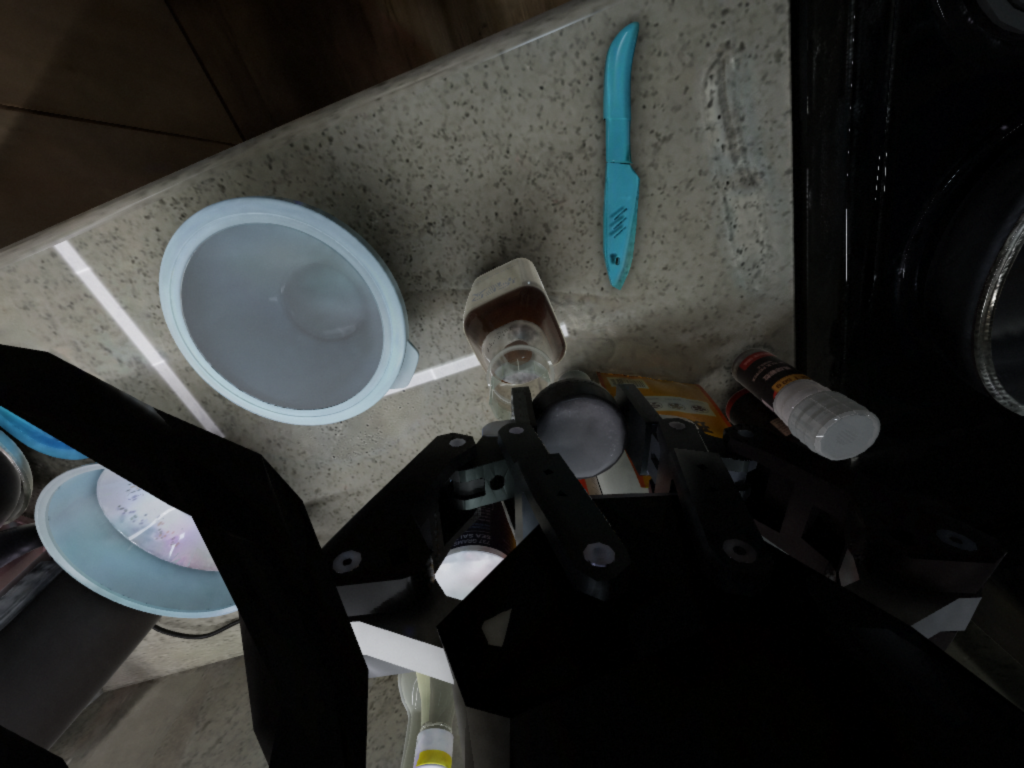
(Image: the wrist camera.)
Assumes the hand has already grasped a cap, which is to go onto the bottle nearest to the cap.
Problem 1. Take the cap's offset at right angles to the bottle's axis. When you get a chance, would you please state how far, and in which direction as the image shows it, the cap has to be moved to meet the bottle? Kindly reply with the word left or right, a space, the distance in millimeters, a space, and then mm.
left 20.9 mm

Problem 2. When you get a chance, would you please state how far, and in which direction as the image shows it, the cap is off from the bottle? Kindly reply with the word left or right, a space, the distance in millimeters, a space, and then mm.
right 20.9 mm

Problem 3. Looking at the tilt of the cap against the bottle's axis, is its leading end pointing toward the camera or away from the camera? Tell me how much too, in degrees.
away, 6°

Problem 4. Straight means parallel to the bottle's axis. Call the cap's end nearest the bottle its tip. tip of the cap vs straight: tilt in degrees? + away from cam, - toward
+6°

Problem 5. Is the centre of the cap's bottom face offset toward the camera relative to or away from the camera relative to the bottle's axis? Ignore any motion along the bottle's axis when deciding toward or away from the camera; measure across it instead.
toward

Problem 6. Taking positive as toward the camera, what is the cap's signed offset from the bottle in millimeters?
+2.5 mm
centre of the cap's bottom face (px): [572, 420]
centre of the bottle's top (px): [522, 400]
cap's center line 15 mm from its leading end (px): [578, 436]
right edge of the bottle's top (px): [555, 393]
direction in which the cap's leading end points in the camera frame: [-0.03, -0.35, 0.94]
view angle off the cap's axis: 28°
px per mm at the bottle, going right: 2.0
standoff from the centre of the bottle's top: 31.3 mm
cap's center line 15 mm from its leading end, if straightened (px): [578, 440]
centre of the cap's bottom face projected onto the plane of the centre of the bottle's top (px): [561, 387]
